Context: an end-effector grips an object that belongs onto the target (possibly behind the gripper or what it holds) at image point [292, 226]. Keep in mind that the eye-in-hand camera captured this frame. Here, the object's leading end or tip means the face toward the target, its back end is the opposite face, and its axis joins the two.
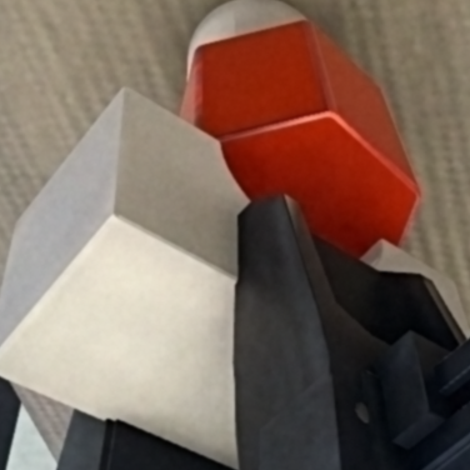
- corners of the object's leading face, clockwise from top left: (124, 82), (455, 280), (339, 385), (14, 222)
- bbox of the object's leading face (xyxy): [14, 82, 455, 385]
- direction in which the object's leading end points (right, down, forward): [-0.09, -0.55, 0.83]
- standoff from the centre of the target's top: 10 mm

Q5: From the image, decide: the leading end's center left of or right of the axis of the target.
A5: left

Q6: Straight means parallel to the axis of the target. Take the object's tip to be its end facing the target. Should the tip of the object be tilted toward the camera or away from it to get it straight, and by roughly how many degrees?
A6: Away from the camera, 5°

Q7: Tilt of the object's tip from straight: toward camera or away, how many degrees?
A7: Toward, 5°

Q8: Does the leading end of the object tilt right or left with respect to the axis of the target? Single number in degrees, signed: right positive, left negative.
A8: 1

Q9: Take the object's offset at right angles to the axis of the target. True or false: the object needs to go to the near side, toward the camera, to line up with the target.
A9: False
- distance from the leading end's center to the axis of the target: 9 mm
